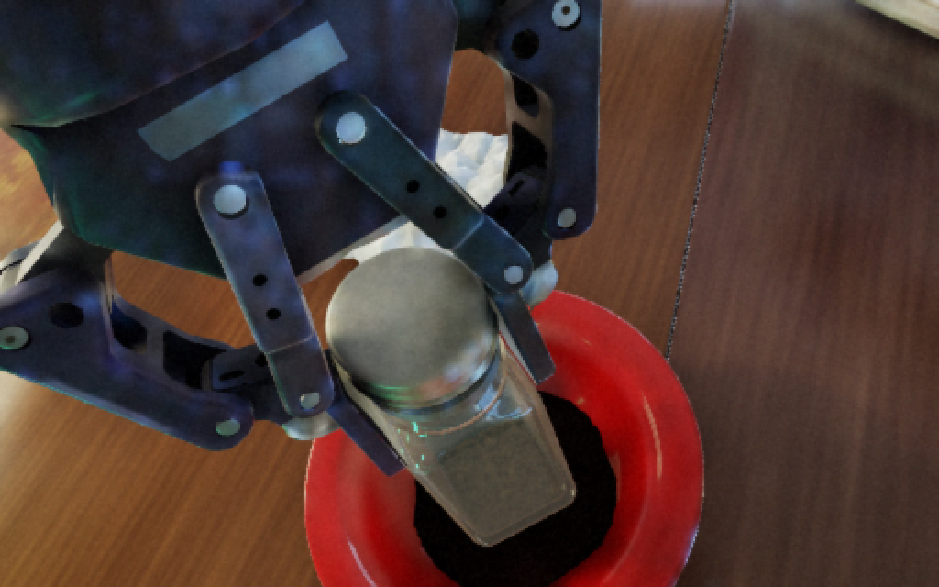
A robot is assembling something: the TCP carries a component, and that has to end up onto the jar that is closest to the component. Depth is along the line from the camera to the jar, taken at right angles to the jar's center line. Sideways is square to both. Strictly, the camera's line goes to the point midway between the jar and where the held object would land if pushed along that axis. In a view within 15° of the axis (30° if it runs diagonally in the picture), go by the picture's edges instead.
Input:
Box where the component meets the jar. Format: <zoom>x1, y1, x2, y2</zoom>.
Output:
<zoom>250, 150, 560, 460</zoom>
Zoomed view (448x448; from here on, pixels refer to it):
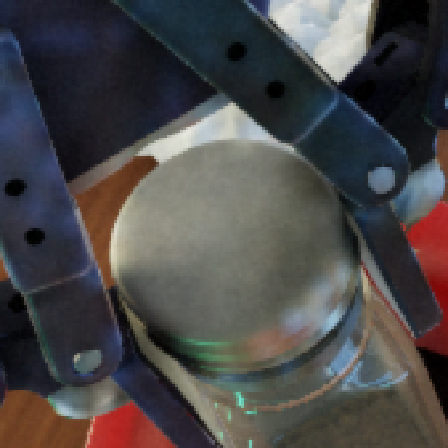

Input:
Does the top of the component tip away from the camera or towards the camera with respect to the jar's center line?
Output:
towards

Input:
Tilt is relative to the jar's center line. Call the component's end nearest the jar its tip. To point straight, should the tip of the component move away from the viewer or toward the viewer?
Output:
toward

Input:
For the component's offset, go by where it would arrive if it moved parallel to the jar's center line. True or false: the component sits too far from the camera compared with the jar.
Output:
True

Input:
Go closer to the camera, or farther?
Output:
Closer.
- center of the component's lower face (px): [241, 264]
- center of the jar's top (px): [249, 282]
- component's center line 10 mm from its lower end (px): [224, 240]
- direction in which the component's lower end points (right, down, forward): [0.24, 0.50, 0.83]
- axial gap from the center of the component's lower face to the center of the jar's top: 1.6 mm
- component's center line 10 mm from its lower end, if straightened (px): [223, 237]
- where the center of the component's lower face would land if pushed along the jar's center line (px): [243, 268]
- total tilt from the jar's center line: 4°
